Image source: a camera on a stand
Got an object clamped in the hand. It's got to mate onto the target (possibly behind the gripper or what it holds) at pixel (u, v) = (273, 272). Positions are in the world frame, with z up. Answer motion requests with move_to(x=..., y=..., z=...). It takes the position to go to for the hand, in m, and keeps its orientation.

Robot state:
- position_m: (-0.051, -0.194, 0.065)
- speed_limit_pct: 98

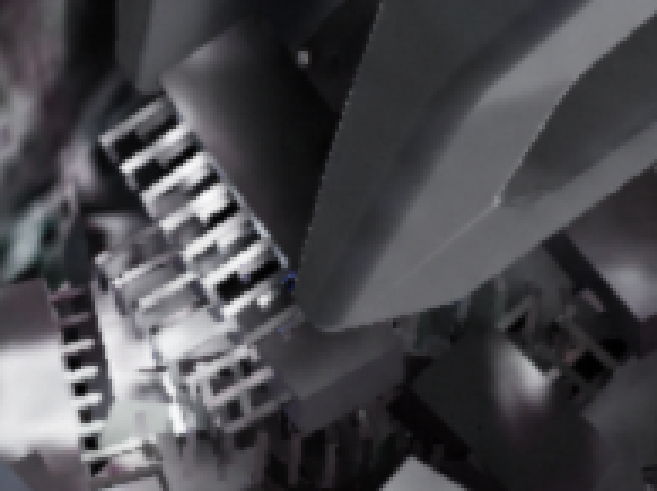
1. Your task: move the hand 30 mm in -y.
move_to(x=-0.051, y=-0.224, z=0.065)
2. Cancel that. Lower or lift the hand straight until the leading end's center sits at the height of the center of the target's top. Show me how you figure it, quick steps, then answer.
Now at (-0.051, -0.194, 0.065)
Move by (0.000, 0.000, -0.009)
x: -0.051 + 0.000 = -0.051
y: -0.194 + 0.000 = -0.194
z: 0.065 - 0.009 = 0.056
Answer: move_to(x=-0.051, y=-0.194, z=0.056)
